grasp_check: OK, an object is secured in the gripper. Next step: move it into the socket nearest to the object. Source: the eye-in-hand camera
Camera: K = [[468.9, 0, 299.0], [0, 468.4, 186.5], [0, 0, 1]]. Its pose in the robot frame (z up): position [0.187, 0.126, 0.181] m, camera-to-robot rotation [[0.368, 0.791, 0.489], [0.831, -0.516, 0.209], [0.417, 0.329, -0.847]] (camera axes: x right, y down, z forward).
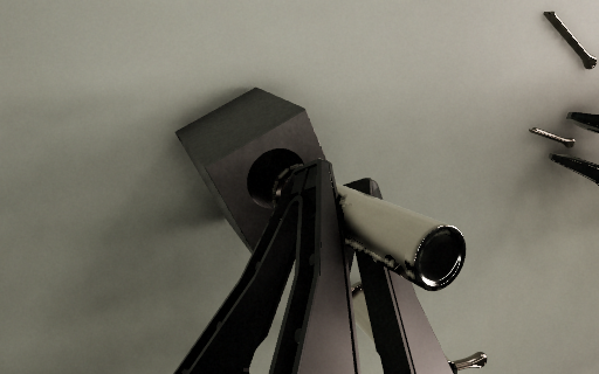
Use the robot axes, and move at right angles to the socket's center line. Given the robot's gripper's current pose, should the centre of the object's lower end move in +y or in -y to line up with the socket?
-y

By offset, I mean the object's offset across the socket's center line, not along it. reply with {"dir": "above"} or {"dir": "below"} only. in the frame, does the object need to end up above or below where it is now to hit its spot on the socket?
{"dir": "above"}

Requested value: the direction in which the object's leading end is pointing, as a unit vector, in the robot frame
[0.09, -0.10, -0.99]

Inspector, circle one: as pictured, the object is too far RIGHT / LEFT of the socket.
Right

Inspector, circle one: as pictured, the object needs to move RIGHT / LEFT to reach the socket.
Left

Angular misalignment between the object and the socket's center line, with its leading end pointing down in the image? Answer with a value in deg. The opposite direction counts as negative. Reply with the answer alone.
7.1

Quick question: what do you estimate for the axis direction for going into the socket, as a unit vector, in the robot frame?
[0.00, 0.00, -1.00]

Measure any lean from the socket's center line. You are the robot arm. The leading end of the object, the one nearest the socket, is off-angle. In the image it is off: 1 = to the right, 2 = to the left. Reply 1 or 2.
2

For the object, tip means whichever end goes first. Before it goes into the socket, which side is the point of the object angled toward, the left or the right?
It's angled toward the left.

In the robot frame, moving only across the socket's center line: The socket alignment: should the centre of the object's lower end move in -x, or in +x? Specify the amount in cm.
-x, 0.3 cm

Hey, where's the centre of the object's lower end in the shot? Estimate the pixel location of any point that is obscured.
[296, 191]

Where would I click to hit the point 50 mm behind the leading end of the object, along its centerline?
[397, 238]

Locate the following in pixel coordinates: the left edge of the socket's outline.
[246, 183]

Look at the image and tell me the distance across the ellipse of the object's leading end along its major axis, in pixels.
56 px

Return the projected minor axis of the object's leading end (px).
48 px

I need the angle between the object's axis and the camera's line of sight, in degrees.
30.2 degrees

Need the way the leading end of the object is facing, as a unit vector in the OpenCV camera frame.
[-0.46, -0.20, 0.86]

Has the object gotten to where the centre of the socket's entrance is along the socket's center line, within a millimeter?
No

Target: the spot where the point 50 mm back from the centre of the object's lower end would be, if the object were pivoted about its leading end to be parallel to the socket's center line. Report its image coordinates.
[386, 265]
